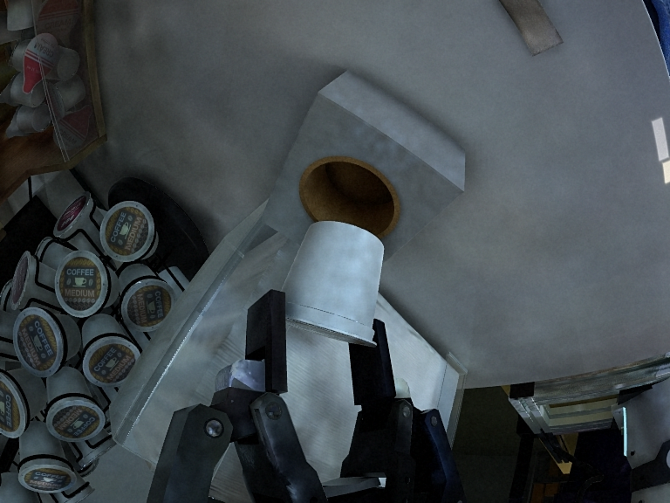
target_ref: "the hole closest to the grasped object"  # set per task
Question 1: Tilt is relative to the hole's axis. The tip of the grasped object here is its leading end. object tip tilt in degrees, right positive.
-9
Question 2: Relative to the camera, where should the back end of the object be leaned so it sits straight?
Toward the camera
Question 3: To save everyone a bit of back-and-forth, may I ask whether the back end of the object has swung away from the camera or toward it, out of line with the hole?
Away
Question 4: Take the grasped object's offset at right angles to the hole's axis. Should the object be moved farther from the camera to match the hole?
No
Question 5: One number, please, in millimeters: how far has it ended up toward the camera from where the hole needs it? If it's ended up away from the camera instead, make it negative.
-13.9 mm
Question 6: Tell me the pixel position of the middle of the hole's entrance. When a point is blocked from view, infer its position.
(347, 202)
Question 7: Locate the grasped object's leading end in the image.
(346, 239)
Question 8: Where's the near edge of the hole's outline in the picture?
(364, 167)
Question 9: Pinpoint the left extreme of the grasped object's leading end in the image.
(308, 227)
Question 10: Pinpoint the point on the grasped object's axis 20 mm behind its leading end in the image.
(334, 278)
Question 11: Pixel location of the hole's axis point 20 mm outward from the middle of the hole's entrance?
(332, 231)
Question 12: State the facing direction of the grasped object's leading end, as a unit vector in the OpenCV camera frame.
[0.27, -0.91, 0.32]
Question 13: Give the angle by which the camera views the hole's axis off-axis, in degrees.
42°
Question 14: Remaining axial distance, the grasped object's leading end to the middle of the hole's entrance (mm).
7.5 mm
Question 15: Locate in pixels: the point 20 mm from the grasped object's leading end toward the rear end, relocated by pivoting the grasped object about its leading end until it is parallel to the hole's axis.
(331, 270)
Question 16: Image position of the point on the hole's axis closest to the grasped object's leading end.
(342, 213)
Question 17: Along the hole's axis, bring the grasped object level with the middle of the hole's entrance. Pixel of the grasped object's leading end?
(351, 228)
